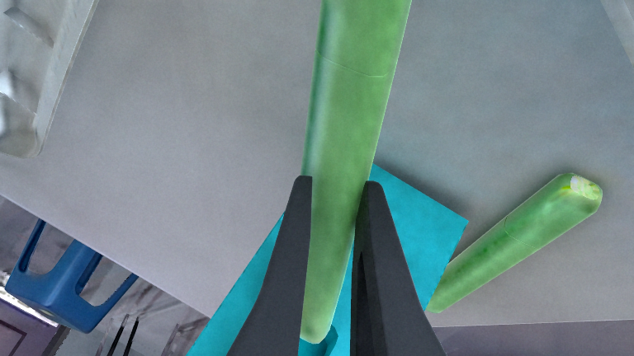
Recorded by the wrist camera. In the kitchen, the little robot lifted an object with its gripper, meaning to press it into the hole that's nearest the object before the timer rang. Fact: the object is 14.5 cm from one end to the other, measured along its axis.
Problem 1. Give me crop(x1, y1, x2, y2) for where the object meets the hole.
crop(220, 186, 390, 356)
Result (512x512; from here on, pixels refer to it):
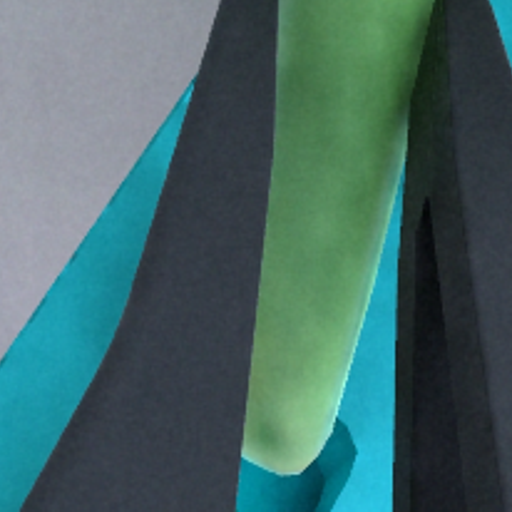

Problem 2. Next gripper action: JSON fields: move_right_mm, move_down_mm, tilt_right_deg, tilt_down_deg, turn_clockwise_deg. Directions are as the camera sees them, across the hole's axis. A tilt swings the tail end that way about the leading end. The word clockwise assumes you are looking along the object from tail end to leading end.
{"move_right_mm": 1.5, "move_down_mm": 0.2, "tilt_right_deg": 4, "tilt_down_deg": 16, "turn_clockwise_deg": 0}
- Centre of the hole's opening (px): (265, 447)
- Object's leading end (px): (263, 431)
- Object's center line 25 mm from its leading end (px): (285, 306)
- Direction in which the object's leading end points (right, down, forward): [-0.10, 0.67, 0.74]
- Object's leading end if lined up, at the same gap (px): (277, 433)
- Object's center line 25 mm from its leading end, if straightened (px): (306, 375)
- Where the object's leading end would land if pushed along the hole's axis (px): (252, 445)
